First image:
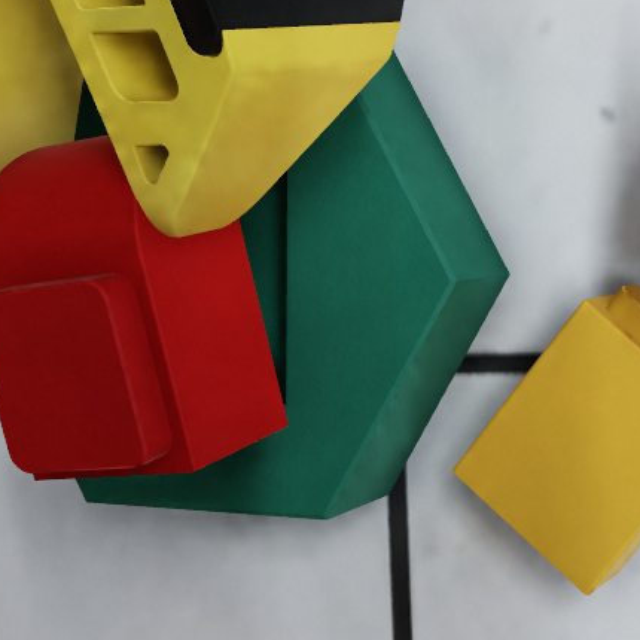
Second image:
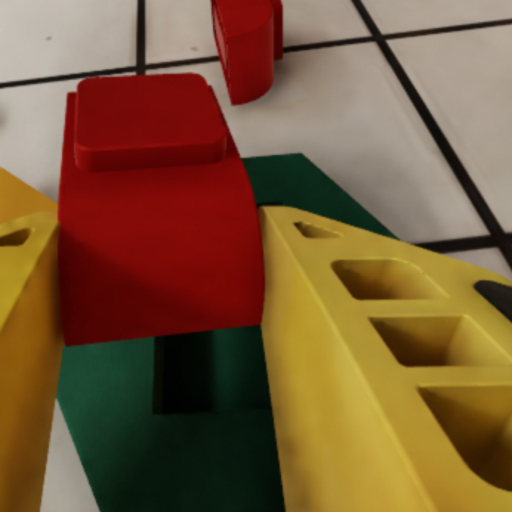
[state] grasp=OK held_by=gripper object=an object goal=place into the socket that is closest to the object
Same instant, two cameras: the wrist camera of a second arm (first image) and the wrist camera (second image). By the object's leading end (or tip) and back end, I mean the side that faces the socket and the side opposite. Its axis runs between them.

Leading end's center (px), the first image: [173, 283]
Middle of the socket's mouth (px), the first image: [202, 273]
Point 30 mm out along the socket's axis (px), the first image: [76, 284]
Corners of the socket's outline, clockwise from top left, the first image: [120, 132], [287, 132], [286, 419], [120, 409]
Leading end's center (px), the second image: [151, 230]
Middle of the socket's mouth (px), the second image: [227, 292]
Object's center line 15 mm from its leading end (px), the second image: [151, 169]
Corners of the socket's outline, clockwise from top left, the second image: [158, 211], [284, 200], [324, 404], [152, 414]
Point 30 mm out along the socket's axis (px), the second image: [218, 209]
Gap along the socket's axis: 25.3 mm
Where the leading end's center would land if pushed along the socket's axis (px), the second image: [168, 297]
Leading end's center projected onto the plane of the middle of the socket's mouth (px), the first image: [271, 274]

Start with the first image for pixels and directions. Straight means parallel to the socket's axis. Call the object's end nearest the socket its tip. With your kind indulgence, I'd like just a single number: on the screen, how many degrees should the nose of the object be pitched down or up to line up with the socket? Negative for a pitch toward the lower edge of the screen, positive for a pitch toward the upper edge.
-9.9°

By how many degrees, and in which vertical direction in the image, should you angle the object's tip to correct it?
9.9° down

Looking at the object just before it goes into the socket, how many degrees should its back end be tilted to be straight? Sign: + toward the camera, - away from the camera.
+8.8°

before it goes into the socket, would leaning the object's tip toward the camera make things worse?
yes

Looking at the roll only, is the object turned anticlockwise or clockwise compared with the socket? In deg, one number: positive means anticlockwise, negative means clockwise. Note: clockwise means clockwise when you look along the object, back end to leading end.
8.2

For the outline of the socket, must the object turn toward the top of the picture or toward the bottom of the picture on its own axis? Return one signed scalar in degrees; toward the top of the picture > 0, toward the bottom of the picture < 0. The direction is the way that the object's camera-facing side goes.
-8.2

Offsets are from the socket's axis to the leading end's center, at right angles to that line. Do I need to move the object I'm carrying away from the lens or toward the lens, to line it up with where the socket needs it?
I need to move it away from the lens.

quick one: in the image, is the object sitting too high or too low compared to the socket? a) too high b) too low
b

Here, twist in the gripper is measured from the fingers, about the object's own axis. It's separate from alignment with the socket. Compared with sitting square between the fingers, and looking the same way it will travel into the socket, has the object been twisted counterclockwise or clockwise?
counterclockwise

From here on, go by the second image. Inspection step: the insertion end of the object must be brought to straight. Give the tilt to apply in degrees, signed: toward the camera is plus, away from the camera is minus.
-9.7°

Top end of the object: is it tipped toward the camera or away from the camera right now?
away
